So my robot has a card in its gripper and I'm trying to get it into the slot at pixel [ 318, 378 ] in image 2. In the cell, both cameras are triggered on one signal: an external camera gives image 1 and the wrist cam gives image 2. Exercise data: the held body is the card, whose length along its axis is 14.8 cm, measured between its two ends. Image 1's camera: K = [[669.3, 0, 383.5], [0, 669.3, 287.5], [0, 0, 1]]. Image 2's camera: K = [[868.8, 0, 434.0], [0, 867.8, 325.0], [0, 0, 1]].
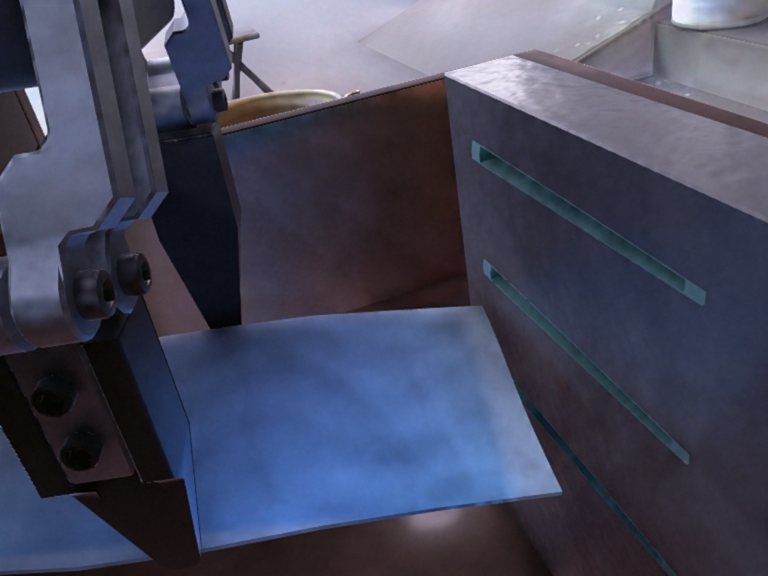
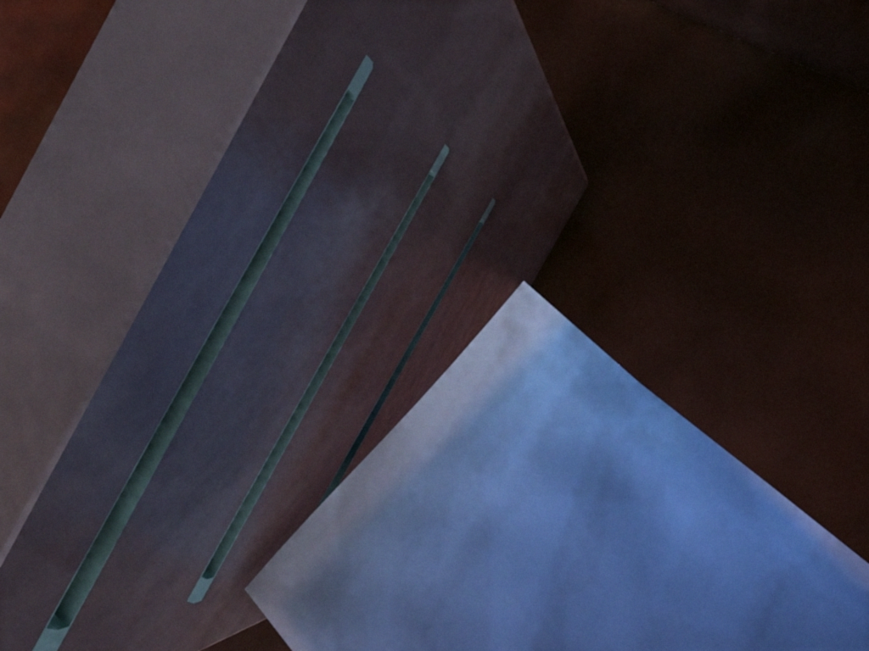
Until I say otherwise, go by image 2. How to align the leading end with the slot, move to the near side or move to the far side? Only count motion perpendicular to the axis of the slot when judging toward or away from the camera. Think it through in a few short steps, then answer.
Image 2: leading end at (378, 436), slot at (318, 378)
Image 1: leading end at (517, 381), slot at (562, 341)
Let g be the gap along the axis, d the offset away from image 2's camera, and s the offset downward in image 2
s ≈ 2.8 mm
In image 2 it looks 13.6 mm out along the axis: 0.93 g + 0.37 d = 13.6
In image 1 it looks 5.5 mm across the axis (down is positive): 0.62 d - 0.79 s = 5.5
Solving: g = 9.7 mm, d = 12.4 mm
Answer: near side
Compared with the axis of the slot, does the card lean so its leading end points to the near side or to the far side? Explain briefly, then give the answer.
If it were straight, the card would be seen about 74° from end-on
It's seen about 73° from end-on
Its tail end leans 74 - 73 = 1° to the near side, so its leading end points to the far side
Answer: far side
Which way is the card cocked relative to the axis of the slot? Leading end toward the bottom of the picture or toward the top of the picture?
up
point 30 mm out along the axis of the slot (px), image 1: (442, 384)
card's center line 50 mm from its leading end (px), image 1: (310, 405)
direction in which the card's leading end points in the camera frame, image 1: [0.99, -0.11, 0.03]
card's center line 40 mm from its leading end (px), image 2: (546, 627)
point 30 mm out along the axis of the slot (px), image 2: (480, 480)
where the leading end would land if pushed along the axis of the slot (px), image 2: (332, 407)
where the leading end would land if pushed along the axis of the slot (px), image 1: (552, 369)
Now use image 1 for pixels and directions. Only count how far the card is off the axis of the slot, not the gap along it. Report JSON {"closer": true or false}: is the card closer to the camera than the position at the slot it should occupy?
{"closer": false}
